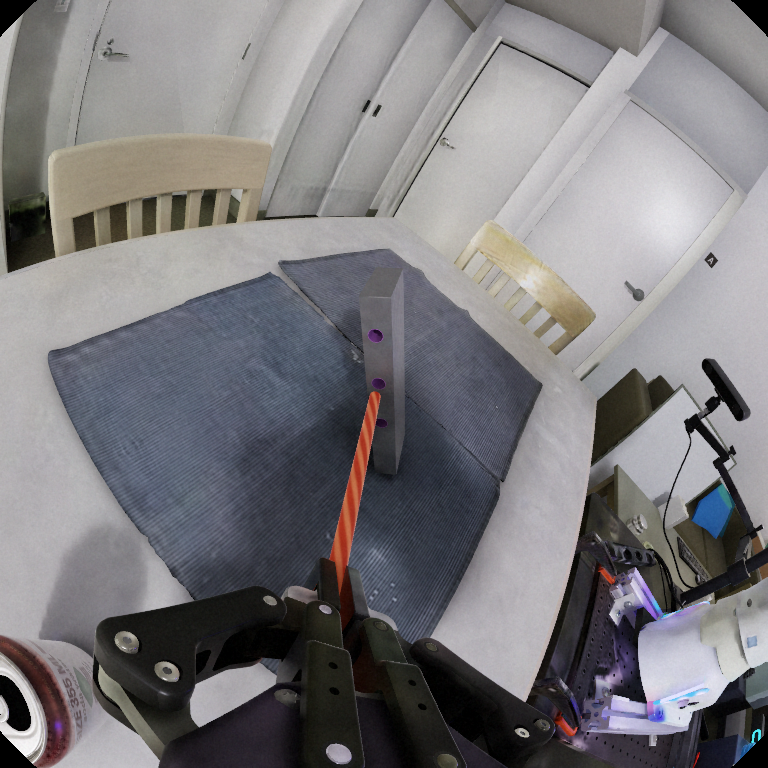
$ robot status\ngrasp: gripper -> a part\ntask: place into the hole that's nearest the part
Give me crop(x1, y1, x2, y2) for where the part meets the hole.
crop(330, 340, 430, 440)
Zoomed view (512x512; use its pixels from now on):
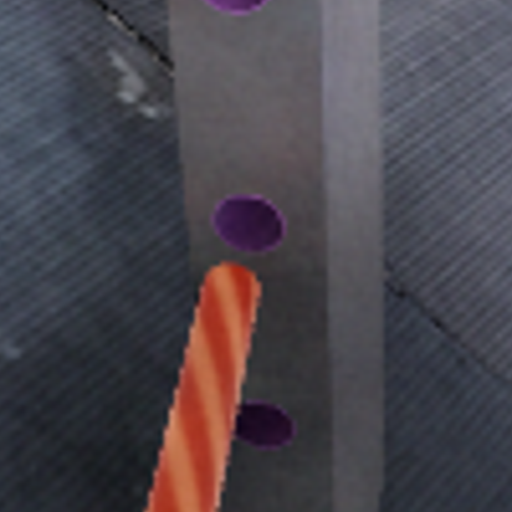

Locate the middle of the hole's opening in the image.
(248, 223)

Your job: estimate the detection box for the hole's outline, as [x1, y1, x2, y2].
[215, 196, 282, 250]

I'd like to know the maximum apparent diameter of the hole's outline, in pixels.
69

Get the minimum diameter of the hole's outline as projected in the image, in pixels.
52

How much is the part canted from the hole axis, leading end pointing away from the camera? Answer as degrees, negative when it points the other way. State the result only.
13

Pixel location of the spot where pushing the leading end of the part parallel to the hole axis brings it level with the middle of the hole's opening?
(241, 255)

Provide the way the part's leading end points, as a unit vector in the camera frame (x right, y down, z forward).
[0.09, -0.46, 0.88]

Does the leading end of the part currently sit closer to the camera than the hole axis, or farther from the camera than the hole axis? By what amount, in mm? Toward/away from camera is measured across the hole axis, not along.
7 mm farther

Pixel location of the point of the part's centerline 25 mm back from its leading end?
(212, 375)

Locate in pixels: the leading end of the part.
(231, 286)

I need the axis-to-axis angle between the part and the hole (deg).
13

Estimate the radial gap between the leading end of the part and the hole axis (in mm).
7
